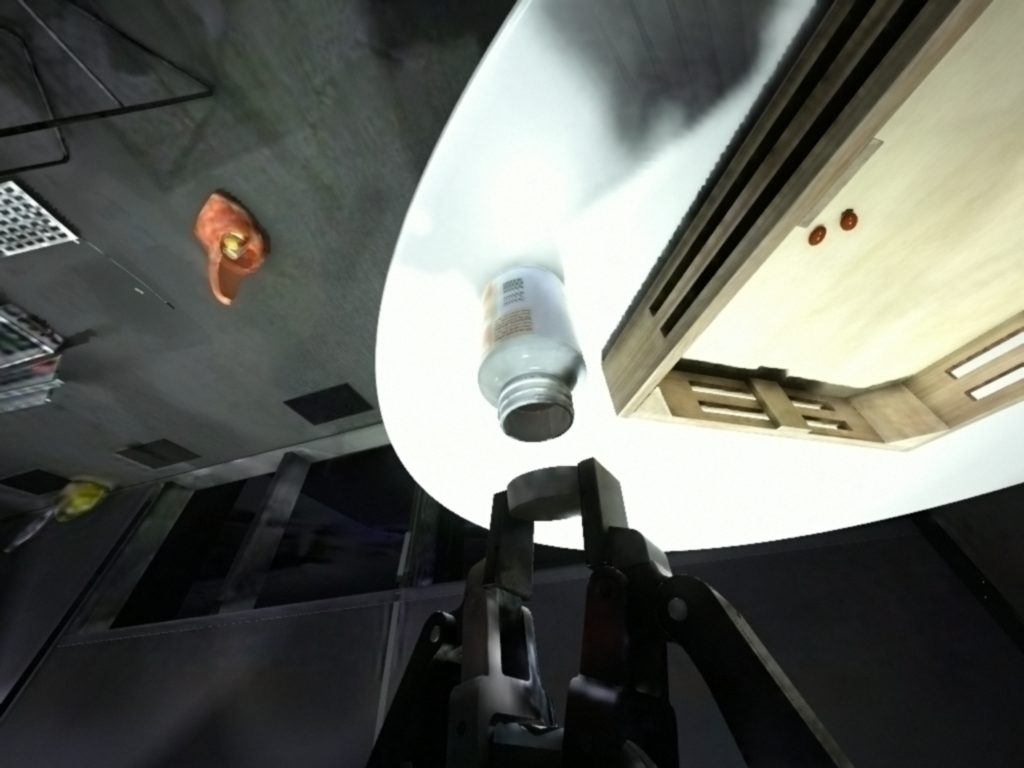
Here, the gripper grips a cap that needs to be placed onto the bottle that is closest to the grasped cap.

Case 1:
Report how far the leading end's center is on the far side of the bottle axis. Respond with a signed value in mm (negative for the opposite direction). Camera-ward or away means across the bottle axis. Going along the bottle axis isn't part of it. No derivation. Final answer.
7
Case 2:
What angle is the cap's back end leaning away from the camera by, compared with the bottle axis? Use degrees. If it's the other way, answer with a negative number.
6
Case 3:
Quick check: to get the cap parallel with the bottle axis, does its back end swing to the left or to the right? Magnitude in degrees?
left, 2°
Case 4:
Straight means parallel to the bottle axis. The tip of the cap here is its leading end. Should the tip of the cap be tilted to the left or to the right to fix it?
The tip should be tilted to the right.
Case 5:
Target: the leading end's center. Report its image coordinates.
(553, 483)
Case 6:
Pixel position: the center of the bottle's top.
(536, 423)
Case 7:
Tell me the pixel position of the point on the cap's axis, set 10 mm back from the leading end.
(557, 507)
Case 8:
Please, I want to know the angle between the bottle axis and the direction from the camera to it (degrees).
56°
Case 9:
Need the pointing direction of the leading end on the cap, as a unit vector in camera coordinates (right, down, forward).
[-0.09, -0.81, 0.57]
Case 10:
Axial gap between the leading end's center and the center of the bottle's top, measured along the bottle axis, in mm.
27 mm
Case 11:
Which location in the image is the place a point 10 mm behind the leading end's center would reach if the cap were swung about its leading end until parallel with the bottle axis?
(556, 506)
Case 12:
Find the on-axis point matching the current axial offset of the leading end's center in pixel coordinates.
(542, 477)
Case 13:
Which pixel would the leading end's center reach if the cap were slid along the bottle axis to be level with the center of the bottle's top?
(546, 430)
